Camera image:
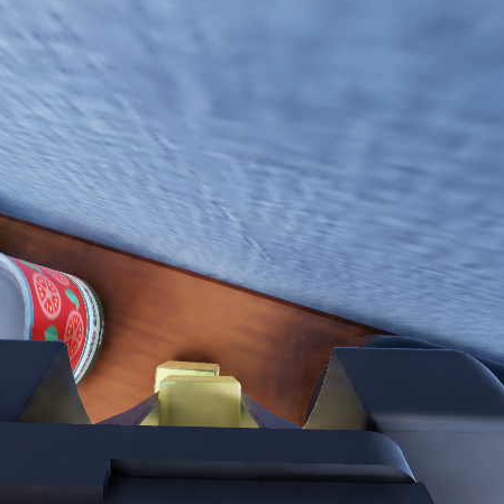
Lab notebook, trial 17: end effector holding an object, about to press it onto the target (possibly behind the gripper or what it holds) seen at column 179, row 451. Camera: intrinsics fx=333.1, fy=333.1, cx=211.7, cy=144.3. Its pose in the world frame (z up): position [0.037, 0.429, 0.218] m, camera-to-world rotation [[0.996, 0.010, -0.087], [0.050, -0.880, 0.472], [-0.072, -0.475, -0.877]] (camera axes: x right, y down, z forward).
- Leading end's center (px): (200, 420)
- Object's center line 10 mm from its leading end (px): (199, 425)
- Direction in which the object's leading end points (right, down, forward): [-0.02, 0.52, 0.85]
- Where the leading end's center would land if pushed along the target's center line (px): (203, 411)
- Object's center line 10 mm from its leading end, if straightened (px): (197, 427)
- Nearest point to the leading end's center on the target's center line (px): (173, 466)

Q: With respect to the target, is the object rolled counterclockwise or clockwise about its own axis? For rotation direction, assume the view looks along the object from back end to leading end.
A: Counterclockwise

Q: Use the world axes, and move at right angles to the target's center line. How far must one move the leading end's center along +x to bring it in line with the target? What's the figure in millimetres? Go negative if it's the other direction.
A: -10

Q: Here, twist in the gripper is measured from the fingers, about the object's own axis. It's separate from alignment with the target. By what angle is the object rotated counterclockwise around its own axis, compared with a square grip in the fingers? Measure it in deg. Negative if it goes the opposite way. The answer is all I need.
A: 1

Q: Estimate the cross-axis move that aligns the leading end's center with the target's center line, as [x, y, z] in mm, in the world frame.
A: [-9.6, -14.5, 0.0]

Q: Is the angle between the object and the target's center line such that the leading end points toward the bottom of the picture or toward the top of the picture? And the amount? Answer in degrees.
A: 3° down

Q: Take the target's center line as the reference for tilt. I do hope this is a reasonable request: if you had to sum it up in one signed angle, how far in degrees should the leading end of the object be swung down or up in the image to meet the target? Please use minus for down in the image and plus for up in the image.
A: +3°

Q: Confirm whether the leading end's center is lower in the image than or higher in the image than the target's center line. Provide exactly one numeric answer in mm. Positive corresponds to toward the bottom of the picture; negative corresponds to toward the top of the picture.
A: -14

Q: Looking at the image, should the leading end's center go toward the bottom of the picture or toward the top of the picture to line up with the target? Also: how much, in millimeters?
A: 14 mm down

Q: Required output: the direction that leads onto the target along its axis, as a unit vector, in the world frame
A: [0.00, 0.00, -1.00]

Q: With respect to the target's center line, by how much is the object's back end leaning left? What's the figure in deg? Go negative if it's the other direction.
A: -5

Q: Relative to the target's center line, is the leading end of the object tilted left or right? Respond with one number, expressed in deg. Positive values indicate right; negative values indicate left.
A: -5

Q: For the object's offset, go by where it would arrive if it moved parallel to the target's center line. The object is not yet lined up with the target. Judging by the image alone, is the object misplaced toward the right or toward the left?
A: Toward the right

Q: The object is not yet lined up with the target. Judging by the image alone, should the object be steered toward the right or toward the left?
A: Toward the left

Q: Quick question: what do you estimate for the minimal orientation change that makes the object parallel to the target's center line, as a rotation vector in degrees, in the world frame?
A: [3, -5, 0]
